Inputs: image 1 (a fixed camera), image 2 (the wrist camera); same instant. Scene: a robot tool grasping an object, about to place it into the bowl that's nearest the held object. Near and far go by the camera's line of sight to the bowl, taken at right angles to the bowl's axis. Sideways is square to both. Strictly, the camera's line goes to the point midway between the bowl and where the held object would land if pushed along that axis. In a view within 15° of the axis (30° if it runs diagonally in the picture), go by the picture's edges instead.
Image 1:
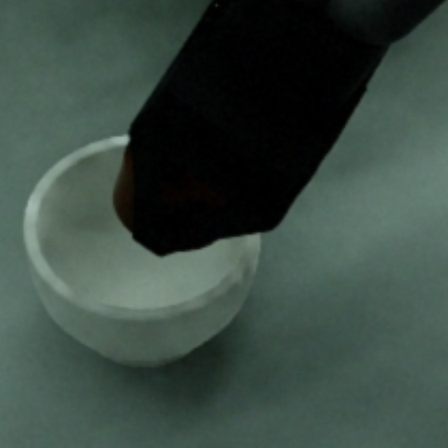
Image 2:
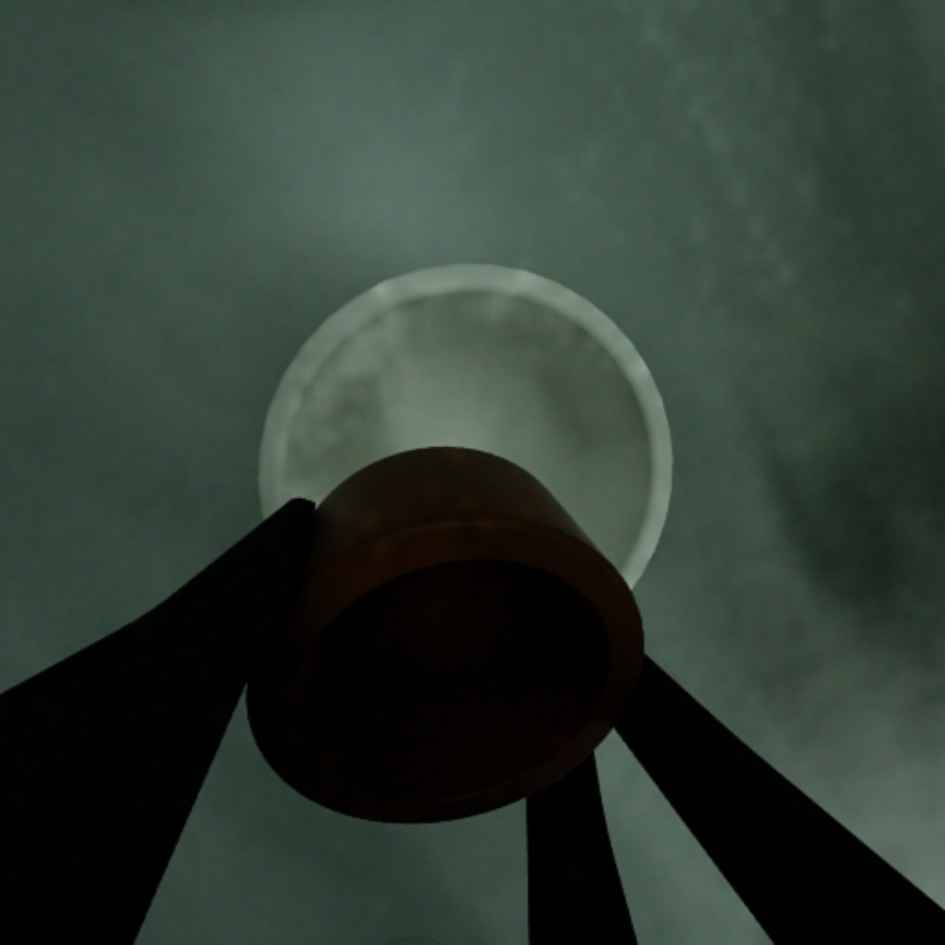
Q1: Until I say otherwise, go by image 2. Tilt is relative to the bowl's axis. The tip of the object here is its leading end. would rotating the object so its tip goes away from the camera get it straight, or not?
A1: yes
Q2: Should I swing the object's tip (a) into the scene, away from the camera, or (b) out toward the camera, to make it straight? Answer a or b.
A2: a
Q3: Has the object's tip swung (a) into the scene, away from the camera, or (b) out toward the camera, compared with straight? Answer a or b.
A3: b
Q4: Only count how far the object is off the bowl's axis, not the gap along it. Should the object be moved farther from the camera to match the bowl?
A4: No
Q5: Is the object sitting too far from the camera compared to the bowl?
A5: Yes
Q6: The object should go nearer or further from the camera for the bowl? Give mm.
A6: Nearer, 6.6 mm.
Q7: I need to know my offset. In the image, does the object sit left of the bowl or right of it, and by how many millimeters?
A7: Left of it, 14.0 mm
